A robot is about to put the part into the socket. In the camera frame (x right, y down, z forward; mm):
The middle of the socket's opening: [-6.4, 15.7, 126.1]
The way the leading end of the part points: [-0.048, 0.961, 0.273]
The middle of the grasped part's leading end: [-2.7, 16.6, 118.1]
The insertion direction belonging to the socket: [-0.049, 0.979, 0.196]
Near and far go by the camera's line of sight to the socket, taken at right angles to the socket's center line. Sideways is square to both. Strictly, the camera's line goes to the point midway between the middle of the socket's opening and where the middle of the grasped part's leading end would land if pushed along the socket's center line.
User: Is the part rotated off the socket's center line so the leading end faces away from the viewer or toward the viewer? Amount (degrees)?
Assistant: 5° away
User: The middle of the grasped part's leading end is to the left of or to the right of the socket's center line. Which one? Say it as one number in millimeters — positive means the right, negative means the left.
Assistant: 3
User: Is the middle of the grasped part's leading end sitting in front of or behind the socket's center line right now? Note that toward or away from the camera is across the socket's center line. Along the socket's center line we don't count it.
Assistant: In front
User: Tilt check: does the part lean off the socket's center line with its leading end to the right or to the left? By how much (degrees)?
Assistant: 0°
